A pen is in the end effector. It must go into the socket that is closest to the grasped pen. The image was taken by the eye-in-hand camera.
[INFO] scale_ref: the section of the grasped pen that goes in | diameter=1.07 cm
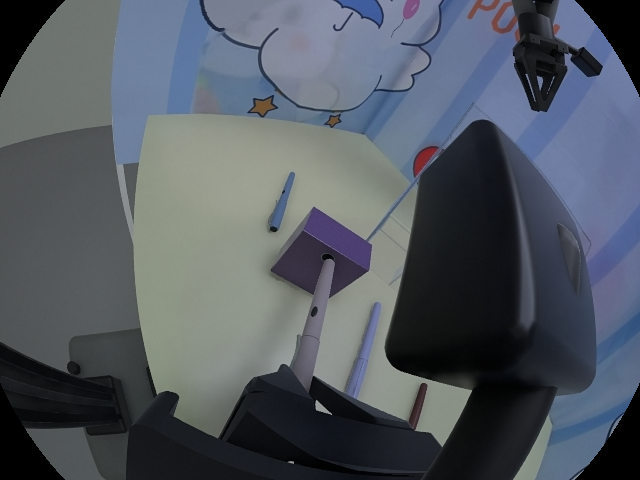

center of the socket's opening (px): (327, 258)
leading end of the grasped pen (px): (329, 262)
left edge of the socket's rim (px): (321, 256)
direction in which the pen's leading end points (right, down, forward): [0.18, -0.54, 0.82]
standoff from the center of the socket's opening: 7.6 mm
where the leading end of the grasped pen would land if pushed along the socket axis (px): (331, 256)
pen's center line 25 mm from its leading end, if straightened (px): (323, 283)
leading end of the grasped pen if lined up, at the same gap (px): (326, 264)

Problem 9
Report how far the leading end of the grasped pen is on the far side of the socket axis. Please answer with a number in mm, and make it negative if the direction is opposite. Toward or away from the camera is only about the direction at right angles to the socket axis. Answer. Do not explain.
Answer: -4.1

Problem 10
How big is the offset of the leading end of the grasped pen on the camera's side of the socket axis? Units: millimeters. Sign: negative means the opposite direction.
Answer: 4.1

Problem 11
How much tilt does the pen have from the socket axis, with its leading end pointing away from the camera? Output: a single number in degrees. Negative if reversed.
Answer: 10

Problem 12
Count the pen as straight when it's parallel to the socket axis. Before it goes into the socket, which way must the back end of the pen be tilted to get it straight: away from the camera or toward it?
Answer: The back end must be tilted 10° away from the camera.

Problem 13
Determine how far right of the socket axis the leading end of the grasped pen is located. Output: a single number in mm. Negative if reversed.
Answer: 2.6

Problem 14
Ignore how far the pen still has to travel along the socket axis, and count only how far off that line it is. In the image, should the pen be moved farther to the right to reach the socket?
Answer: No
